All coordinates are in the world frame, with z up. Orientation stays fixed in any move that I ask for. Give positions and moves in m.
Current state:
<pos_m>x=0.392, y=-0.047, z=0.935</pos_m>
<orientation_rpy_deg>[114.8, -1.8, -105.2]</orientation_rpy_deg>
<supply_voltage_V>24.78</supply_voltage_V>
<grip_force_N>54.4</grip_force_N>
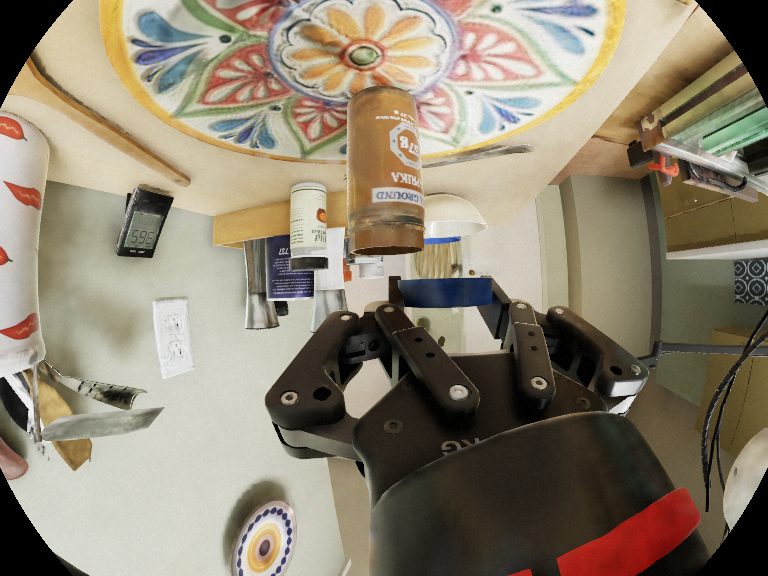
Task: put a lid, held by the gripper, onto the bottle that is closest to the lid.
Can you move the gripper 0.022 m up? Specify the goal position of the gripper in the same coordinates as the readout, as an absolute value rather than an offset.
x=0.392, y=-0.047, z=0.957
